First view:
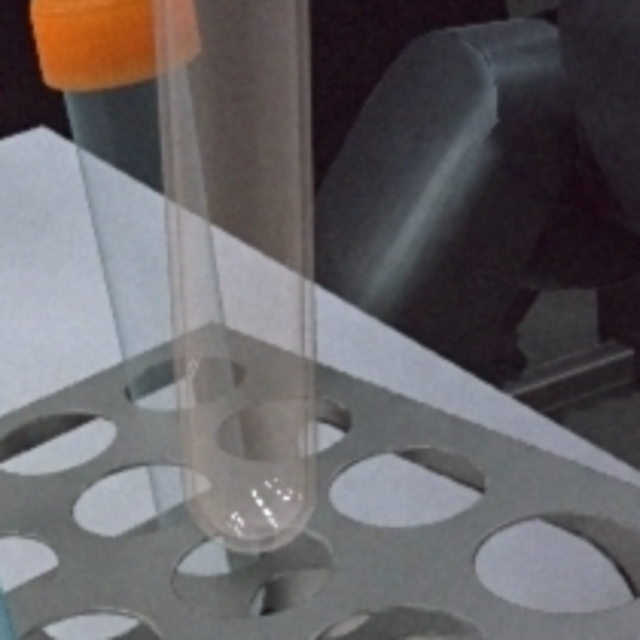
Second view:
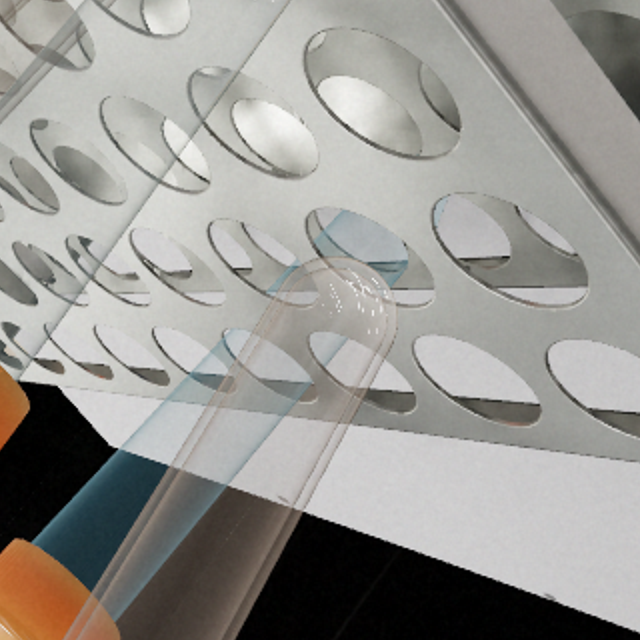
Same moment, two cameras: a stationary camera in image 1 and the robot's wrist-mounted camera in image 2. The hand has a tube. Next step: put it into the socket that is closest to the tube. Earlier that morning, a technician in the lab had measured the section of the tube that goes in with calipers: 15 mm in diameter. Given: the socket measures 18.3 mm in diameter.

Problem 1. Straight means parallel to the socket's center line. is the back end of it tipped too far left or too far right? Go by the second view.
right
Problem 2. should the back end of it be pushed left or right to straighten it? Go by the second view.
left
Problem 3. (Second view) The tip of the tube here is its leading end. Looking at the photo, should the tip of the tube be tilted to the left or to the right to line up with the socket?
To the right.
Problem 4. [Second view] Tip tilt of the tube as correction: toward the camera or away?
As correction, the tip should be tilted 8° toward the camera.
